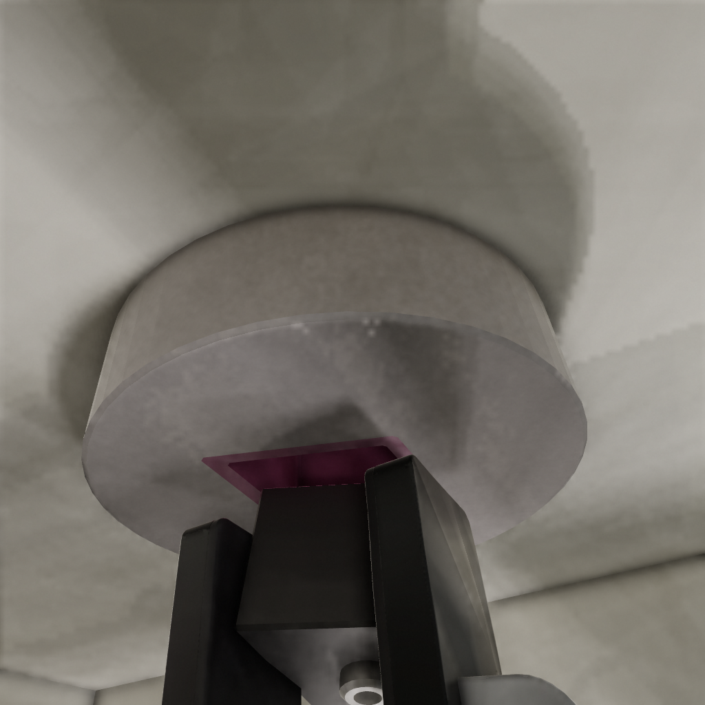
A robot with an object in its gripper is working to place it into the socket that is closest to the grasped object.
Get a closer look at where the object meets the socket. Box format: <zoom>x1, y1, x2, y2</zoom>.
<zoom>180, 315, 570, 705</zoom>
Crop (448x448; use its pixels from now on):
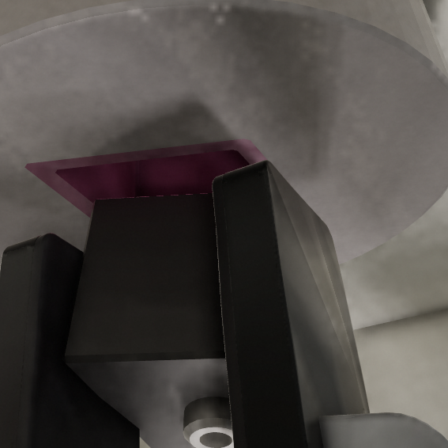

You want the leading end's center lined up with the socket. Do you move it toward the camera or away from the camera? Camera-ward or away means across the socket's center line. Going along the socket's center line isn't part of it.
Toward

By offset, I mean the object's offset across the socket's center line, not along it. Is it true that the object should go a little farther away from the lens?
No

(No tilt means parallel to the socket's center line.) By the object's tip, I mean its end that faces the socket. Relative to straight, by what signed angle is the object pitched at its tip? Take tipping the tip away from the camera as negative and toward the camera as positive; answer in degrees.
-14°

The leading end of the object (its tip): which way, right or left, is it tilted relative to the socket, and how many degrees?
Right, 5°

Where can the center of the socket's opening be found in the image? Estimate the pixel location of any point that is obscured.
(184, 195)

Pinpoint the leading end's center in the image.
(216, 240)

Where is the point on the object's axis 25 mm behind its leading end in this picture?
(214, 406)

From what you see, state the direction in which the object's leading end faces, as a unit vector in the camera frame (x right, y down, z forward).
[0.03, -0.58, 0.81]

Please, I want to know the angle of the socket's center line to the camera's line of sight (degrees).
62°

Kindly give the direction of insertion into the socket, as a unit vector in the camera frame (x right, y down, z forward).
[-0.07, -0.75, 0.65]

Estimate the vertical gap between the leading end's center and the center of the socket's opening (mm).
7.1 mm

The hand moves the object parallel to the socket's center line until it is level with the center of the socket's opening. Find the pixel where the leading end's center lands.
(212, 198)
